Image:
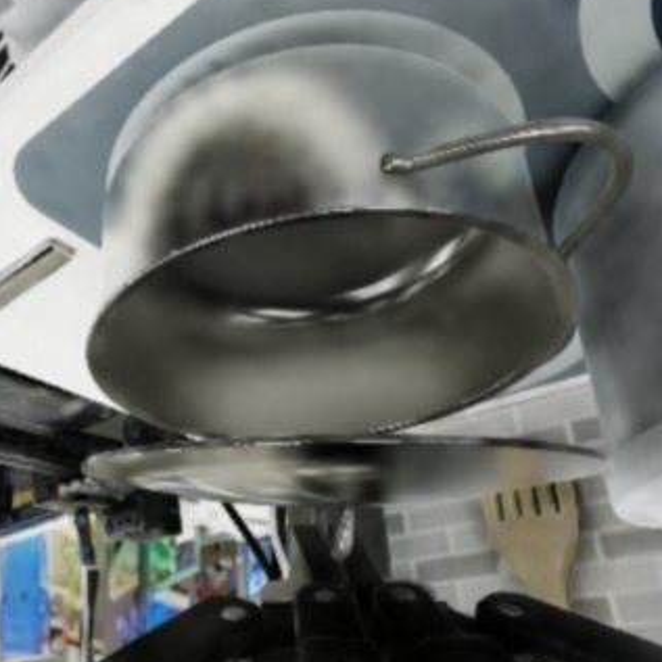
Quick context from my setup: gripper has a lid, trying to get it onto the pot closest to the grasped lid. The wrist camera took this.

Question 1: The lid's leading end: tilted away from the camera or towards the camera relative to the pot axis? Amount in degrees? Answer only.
towards, 12°
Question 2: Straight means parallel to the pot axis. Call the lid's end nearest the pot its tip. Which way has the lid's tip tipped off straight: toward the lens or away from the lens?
Toward the lens, by 12°.
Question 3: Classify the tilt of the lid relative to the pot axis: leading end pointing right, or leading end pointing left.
right
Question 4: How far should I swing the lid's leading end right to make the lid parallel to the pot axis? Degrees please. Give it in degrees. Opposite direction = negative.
-5
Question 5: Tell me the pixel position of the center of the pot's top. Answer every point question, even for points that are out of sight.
(321, 366)
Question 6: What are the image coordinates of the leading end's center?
(329, 471)
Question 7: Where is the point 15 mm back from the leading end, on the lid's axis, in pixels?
(330, 532)
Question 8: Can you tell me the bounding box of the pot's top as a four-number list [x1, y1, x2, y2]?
[85, 208, 575, 446]
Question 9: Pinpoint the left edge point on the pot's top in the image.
(100, 393)
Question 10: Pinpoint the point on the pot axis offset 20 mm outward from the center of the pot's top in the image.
(329, 438)
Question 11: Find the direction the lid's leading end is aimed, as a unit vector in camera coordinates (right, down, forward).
[0.01, -0.99, 0.15]
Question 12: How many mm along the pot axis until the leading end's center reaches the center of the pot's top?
28.5 mm
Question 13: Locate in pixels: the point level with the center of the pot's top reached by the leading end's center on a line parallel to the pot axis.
(319, 368)
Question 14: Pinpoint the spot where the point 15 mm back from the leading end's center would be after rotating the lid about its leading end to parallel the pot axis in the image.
(336, 531)
